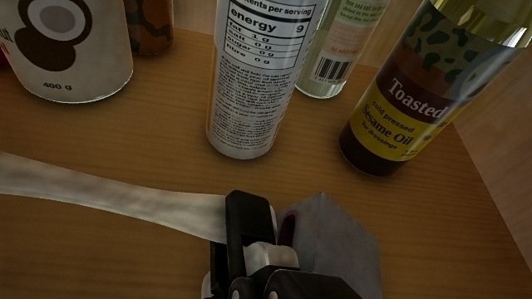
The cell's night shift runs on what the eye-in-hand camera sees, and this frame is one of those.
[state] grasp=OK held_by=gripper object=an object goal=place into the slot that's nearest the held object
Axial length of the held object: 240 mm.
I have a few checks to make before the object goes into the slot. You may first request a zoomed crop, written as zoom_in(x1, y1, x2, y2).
zoom_in(70, 59, 310, 299)
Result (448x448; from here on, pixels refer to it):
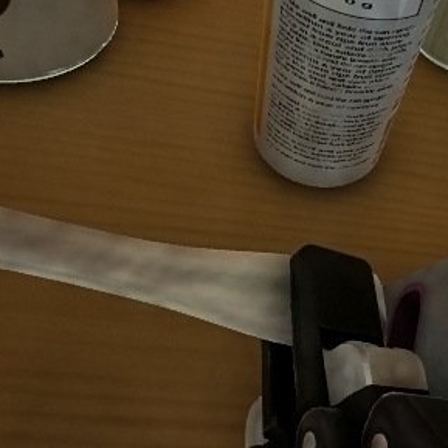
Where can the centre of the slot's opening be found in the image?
(403, 328)
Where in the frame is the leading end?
(377, 313)
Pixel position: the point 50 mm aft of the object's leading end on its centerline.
(195, 286)
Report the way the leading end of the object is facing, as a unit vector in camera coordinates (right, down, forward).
[0.78, 0.26, 0.56]
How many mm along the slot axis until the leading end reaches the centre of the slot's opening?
6 mm
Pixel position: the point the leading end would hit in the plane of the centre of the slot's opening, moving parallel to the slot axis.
(392, 324)
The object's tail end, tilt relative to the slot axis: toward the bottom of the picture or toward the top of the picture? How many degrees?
Down, 21°
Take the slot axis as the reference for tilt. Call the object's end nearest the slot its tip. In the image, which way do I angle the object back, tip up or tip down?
Tip down
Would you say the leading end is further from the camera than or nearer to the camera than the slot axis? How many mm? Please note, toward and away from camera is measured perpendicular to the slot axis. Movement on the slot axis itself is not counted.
Further, 5 mm
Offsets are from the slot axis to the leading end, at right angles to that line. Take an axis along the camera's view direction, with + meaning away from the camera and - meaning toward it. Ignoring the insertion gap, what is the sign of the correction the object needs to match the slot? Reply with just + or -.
-
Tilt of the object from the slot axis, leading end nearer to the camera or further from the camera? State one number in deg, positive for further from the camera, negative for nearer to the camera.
+11
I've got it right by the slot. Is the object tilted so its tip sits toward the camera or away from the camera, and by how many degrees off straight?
Tip away from the camera, 11°
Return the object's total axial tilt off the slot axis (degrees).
23°
